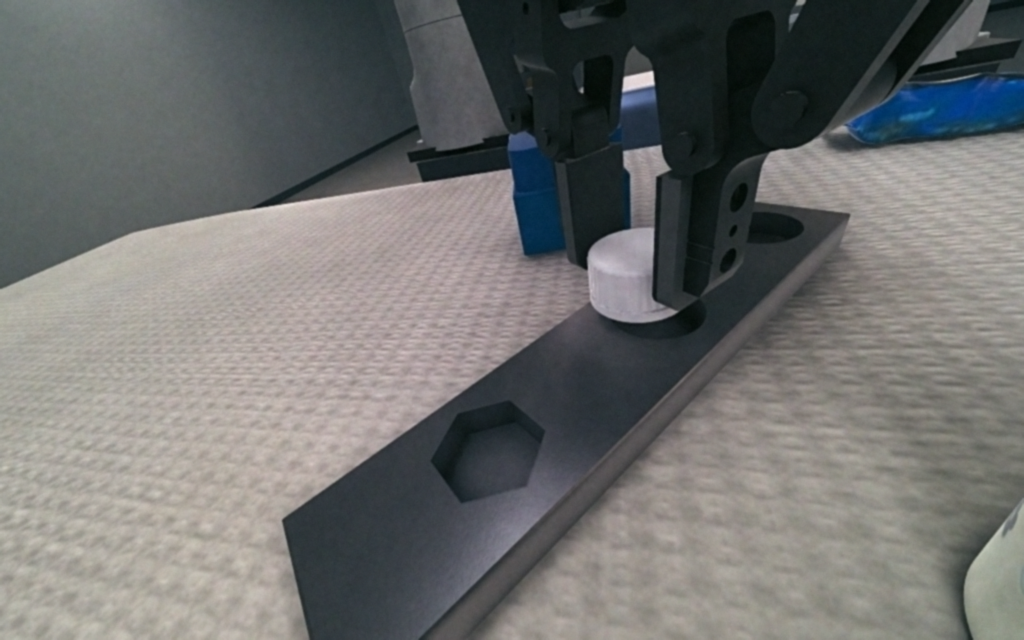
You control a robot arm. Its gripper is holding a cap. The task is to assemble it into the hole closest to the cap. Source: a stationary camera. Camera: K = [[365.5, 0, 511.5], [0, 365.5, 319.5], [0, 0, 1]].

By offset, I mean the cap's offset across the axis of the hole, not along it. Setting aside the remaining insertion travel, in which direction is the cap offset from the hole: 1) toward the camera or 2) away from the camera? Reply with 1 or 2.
1
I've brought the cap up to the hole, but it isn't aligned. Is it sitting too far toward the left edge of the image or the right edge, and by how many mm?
The left edge, 6 mm
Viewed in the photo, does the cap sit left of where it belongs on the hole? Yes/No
Yes
